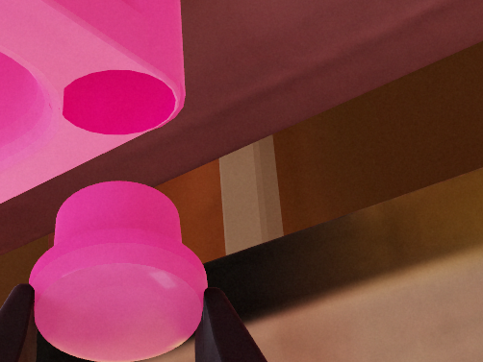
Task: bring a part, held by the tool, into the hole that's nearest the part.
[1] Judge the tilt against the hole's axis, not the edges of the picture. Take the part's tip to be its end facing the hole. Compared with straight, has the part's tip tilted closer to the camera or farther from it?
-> Farther from the camera.

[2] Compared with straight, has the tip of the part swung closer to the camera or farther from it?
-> farther

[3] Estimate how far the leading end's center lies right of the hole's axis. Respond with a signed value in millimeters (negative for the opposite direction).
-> +0.1

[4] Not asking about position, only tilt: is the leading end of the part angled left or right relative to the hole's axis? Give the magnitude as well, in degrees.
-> 0 degrees

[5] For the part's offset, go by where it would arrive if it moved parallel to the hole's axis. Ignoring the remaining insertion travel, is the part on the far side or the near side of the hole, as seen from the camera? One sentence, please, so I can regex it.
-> It is on the near side.

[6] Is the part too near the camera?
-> Yes

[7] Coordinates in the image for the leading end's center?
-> [118, 224]

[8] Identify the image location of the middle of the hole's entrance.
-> [116, 103]

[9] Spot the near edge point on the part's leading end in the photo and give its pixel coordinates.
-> [117, 180]

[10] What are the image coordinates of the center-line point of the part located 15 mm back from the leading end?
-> [118, 291]

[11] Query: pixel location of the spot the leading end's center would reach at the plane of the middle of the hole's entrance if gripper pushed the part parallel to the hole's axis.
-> [117, 83]

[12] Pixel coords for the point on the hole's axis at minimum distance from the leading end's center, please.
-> [117, 240]

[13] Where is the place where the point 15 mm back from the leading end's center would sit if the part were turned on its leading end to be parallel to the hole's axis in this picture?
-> [118, 303]
